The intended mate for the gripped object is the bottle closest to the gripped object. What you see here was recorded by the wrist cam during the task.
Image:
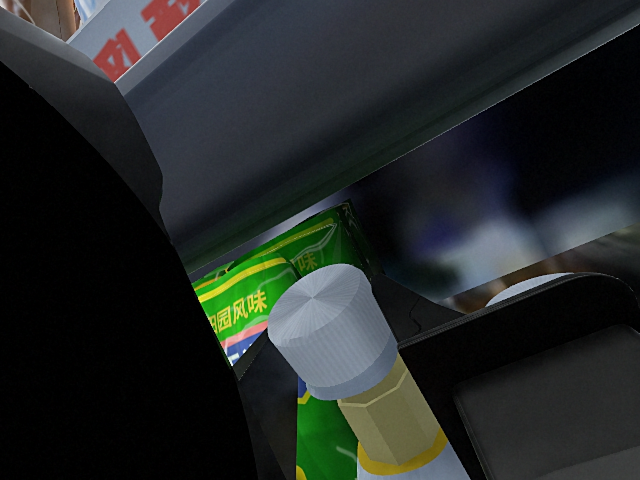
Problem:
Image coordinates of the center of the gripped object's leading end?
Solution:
(350, 352)
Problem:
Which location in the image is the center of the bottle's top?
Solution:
(371, 375)
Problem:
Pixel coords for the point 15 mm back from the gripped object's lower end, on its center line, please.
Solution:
(329, 322)
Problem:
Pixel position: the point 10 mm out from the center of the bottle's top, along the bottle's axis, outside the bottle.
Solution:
(358, 352)
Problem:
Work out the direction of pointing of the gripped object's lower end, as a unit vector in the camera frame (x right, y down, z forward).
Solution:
[0.49, 0.79, 0.36]
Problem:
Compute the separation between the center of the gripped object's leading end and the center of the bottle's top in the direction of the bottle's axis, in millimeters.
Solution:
11.2
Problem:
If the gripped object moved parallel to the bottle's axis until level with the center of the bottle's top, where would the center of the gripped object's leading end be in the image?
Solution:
(365, 379)
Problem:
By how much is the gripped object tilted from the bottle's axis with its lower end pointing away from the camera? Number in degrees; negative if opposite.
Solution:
15
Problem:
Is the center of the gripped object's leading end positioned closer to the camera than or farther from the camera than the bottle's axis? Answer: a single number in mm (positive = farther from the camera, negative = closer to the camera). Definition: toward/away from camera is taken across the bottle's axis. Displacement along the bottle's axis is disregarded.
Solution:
0.4
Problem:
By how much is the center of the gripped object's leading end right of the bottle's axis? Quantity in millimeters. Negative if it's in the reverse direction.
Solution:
-2.6
